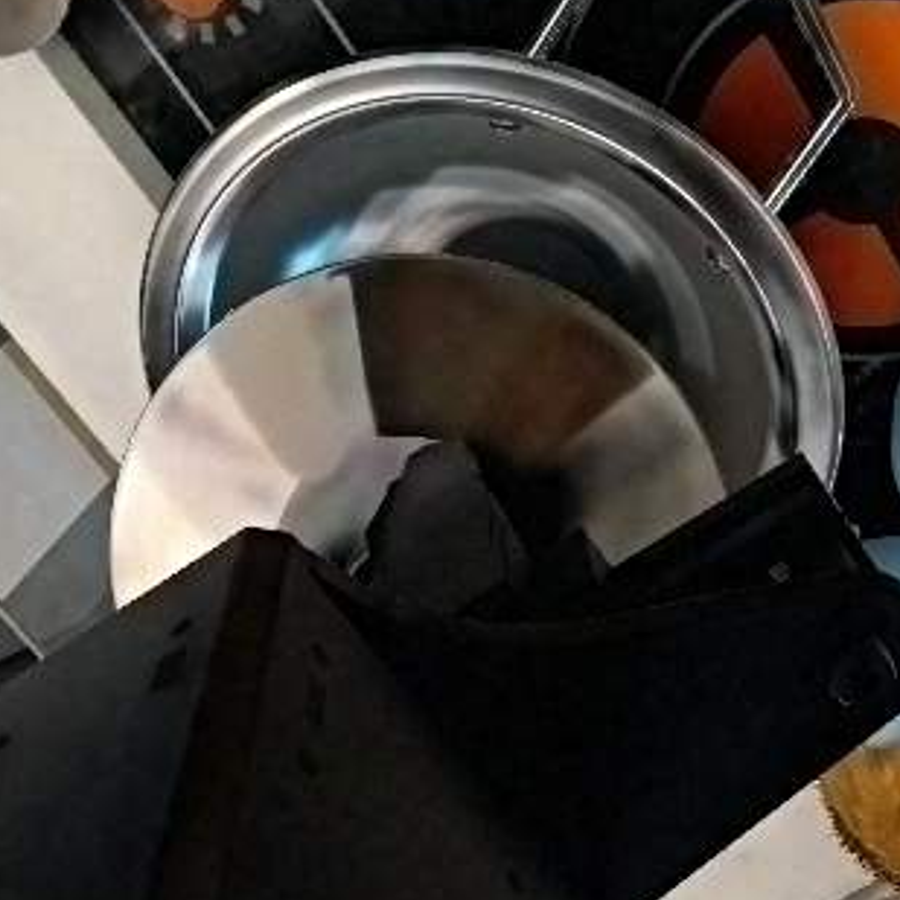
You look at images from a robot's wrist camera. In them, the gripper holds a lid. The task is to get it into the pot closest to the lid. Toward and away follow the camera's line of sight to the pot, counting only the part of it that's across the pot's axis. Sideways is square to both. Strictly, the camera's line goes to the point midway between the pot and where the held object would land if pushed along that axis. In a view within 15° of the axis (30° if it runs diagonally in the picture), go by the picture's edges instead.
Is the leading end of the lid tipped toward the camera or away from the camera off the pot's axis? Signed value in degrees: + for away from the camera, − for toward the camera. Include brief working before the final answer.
Leading end at x=419, y=569
10 mm back along its center line: x=407, y=592
If it were straight, that would be at x=395, y=617
The difference has a component of 23.6 px toward the camera
At about 5.95 px/mm, that's 23.6 / 5.95 = 4.0 mm
Its back end leans asin(4.0 / 10) = 24° that way, so its leading end points away from the camera
=> +24

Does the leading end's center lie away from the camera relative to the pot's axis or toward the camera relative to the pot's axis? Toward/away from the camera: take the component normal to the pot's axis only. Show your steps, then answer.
Leading end at x=419, y=569, pot at x=474, y=404
Gap along the axis ≈ 24.4 mm
Pushed straight in, it lands at x=470, y=469
Its miss has a component of 59.1 px away from the camera
Scale that way ≈ 5.64 px/mm
Offset = 59.1 / 5.64 = 10.5 mm
=> Away
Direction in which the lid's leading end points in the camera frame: [0.06, -0.14, 0.99]
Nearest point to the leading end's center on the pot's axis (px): x=422, y=501
